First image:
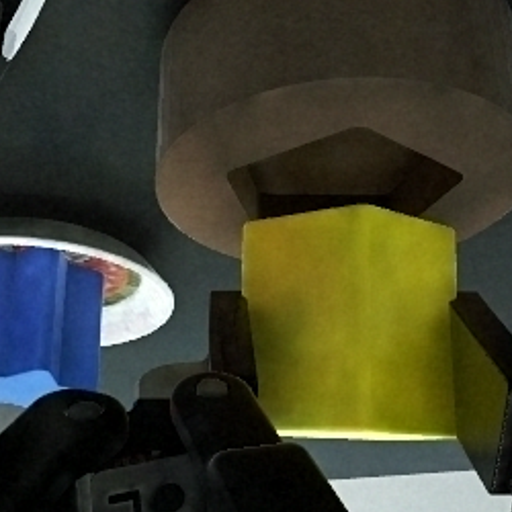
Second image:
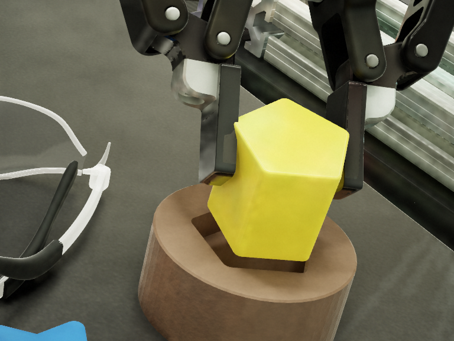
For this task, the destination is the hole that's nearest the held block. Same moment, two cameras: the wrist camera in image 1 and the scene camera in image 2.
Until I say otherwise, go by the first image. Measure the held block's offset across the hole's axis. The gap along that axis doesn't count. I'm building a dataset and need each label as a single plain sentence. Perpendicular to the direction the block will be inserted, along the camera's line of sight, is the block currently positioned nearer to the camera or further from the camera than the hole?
It is positioned further from the camera.

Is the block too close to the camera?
No.

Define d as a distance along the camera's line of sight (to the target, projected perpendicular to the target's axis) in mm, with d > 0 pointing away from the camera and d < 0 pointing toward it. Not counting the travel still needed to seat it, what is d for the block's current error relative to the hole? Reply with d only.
2.4

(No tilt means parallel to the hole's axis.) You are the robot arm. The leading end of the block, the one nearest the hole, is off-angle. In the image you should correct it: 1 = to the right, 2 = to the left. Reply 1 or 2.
2

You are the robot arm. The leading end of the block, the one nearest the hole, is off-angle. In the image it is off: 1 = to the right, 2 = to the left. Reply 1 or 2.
1

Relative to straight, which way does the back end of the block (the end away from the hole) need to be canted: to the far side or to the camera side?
Camera side
